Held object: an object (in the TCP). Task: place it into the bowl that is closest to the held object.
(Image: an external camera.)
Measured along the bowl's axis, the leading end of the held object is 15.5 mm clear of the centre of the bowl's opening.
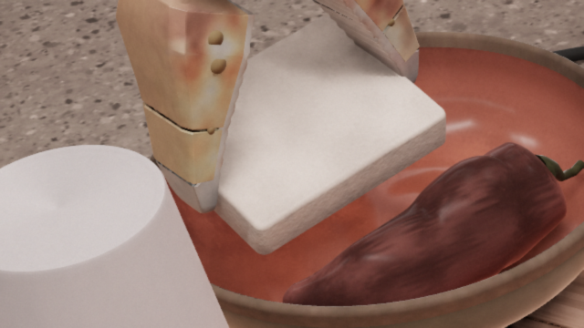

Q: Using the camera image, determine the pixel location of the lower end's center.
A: (298, 146)

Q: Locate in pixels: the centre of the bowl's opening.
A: (379, 157)

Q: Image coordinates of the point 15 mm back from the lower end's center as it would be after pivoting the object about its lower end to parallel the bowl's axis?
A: (292, 115)

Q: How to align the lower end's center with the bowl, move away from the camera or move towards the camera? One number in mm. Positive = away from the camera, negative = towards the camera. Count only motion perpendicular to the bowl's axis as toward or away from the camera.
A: 5.7

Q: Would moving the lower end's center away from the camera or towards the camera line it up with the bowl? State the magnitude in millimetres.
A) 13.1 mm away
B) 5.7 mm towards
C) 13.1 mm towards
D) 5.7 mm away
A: D

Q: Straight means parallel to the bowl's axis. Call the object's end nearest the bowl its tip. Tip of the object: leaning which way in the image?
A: Left

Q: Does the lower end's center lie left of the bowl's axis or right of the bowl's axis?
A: left

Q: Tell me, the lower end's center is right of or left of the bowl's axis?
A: left

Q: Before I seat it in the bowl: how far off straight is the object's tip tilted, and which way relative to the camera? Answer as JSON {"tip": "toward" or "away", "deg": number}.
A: {"tip": "away", "deg": 15}

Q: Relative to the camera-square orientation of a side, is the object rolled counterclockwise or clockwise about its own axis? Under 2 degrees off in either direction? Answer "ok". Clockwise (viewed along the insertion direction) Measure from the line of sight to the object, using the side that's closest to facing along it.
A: counterclockwise

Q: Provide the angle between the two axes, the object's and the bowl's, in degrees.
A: 16 degrees
